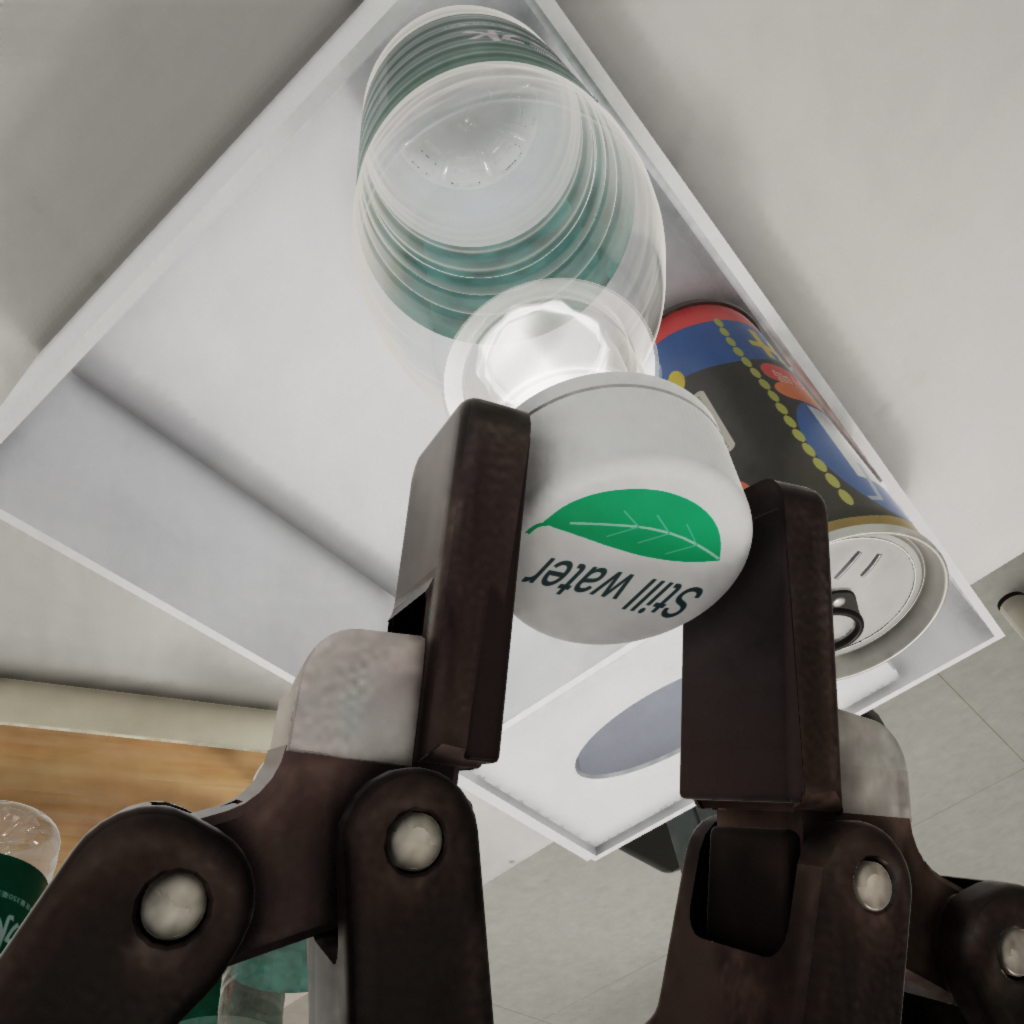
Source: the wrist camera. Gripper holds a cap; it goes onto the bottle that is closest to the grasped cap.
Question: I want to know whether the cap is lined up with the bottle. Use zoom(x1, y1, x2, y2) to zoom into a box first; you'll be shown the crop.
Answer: zoom(380, 290, 750, 660)
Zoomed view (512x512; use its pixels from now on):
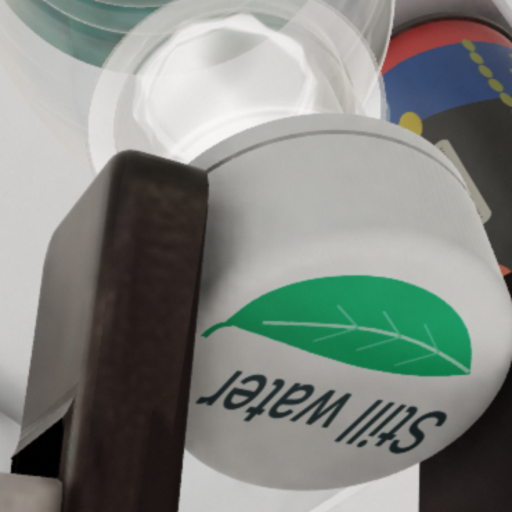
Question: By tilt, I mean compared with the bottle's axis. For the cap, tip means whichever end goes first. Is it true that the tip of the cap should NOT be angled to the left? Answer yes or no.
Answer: no
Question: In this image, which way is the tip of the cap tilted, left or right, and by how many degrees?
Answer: Right, 2 degrees
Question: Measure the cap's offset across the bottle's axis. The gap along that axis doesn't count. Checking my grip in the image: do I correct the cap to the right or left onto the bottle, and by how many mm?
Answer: Left, 2.2 mm
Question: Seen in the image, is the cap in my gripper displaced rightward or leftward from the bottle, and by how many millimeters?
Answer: Rightward, 2.2 mm
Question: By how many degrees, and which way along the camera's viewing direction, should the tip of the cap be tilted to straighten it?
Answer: 3° away from the camera
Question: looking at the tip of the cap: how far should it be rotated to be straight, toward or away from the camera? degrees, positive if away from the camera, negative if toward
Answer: +3°
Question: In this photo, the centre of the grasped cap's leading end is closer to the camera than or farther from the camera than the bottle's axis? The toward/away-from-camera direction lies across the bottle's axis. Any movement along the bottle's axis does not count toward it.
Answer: farther
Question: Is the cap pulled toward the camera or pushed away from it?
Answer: pushed
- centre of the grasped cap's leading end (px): (304, 258)
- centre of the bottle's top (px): (265, 218)
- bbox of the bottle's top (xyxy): [132, 97, 398, 323]
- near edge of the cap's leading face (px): (258, 121)
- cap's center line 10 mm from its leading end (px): (324, 329)
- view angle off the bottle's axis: 35 degrees
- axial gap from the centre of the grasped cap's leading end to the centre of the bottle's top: 2.6 mm
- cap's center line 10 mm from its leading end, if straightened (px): (326, 323)
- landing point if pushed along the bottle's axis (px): (298, 243)
